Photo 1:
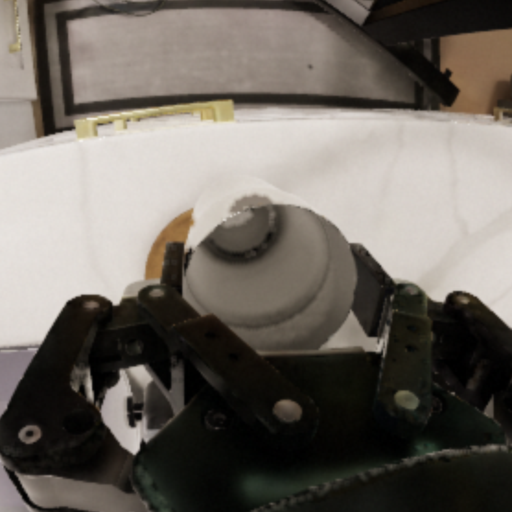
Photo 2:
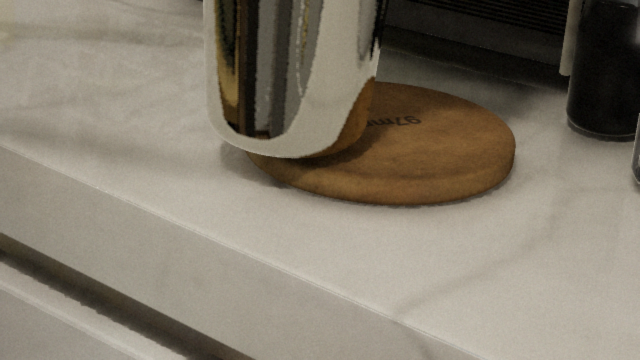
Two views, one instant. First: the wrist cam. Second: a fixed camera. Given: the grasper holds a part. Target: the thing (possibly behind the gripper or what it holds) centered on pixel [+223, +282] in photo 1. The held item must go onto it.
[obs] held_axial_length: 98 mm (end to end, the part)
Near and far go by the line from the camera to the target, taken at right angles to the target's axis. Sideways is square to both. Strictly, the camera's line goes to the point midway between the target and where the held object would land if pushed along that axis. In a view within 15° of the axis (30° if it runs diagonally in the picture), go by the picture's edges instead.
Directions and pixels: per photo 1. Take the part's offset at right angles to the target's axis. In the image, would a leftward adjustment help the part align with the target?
Yes
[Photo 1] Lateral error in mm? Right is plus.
21.8 mm
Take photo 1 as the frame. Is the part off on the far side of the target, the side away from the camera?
No
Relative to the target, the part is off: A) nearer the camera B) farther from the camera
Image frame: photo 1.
A
